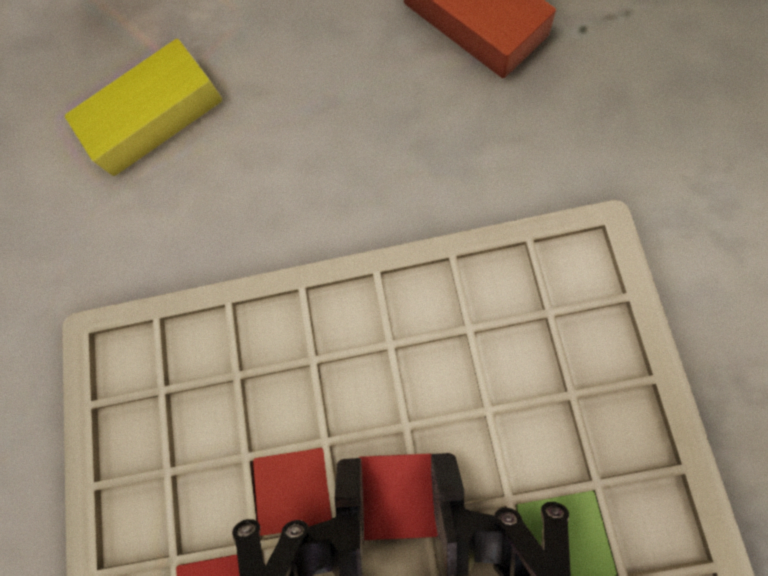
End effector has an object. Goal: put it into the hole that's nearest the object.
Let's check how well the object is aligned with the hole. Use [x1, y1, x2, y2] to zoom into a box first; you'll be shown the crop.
[290, 346, 520, 576]
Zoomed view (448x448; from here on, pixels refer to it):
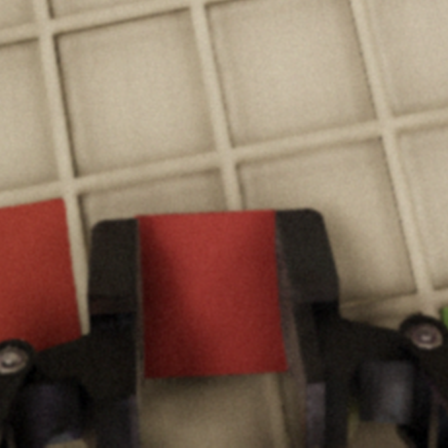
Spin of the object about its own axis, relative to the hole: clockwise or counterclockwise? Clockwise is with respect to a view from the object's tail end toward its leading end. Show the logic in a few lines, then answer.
Across its leading end, its midline runs from [134, 293] to [283, 286]
Matched to the hole, that would run from [135, 304] to [282, 274]
So it's rolled about 8° clockwise
So: clockwise
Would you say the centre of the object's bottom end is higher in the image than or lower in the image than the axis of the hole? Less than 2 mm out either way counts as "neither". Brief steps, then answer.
Leading end at [209, 289], hole at [161, 257]
Gap along the axis ≈ 2.4 mm
Pushed straight in, it lands at [210, 287]
Its miss has a component of 29.4 px down in the image
Scale that way ≈ 6.05 px/mm
Offset = 29.4 / 6.05 = 4.9 mm
So: lower
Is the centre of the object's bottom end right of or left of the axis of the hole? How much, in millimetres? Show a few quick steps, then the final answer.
Leading end at [209, 289], hole at [161, 257]
Gap along the axis ≈ 2.4 mm
Pushed straight in, it lands at [210, 287]
Its miss has a component of 48.9 px right
Scale that way ≈ 5.66 px/mm
Offset = 48.9 / 5.66 = 8.6 mm
So: right, 8.6 mm
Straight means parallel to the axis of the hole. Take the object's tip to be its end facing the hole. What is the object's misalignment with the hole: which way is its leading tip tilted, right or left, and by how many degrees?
Left, 7 degrees
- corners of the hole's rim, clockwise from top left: [75, 194], [220, 166], [250, 324], [100, 352]
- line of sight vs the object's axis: 7°
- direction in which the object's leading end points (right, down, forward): [-0.01, 0.26, 0.97]
